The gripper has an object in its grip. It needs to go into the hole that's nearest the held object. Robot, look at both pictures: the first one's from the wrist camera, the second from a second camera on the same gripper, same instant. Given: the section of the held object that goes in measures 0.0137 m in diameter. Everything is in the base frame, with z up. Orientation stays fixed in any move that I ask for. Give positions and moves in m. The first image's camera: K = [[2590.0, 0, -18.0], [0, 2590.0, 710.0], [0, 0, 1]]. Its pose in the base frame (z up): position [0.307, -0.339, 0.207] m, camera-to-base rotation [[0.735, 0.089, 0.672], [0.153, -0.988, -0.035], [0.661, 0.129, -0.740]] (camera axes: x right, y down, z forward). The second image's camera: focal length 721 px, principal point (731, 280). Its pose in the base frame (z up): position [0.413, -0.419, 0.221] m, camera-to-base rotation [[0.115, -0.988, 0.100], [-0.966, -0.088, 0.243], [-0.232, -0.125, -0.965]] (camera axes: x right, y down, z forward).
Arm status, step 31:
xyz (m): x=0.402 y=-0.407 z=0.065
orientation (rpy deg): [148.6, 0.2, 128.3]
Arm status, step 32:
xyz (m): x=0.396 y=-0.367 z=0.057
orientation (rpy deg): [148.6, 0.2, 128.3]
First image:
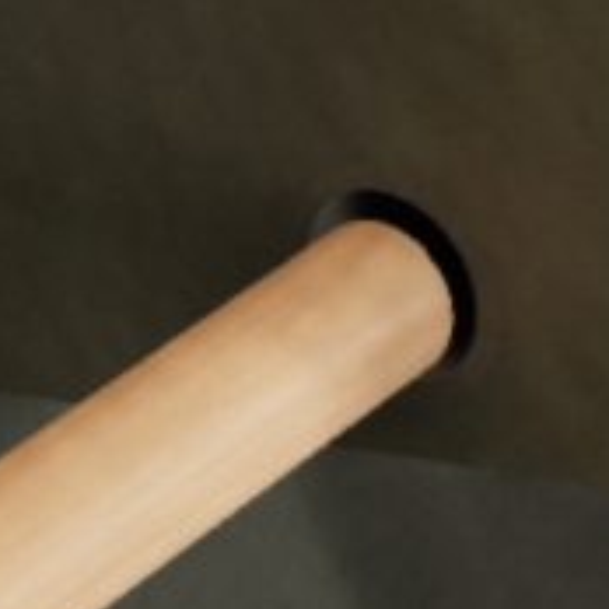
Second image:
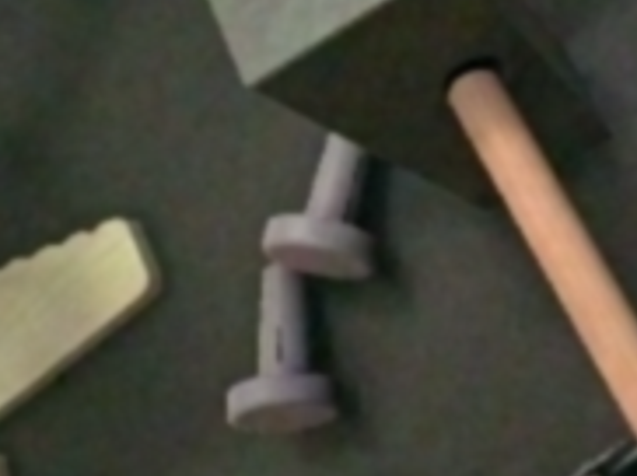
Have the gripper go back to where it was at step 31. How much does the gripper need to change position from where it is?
x=0.006 y=-0.040 z=0.008
